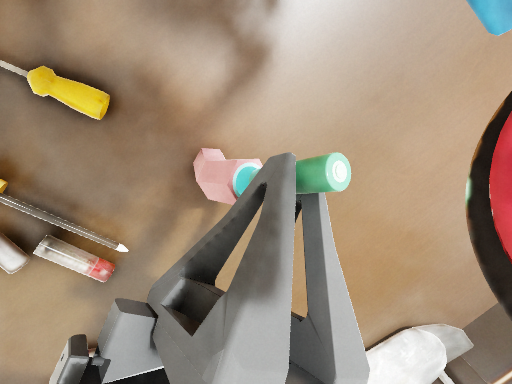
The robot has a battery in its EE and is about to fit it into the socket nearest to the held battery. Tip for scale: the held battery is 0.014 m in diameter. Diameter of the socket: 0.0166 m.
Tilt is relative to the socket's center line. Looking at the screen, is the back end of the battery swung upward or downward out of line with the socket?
upward
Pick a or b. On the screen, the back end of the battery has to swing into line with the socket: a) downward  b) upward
a
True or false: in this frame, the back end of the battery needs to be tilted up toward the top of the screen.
False
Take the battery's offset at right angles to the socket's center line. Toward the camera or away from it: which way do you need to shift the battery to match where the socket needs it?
Toward
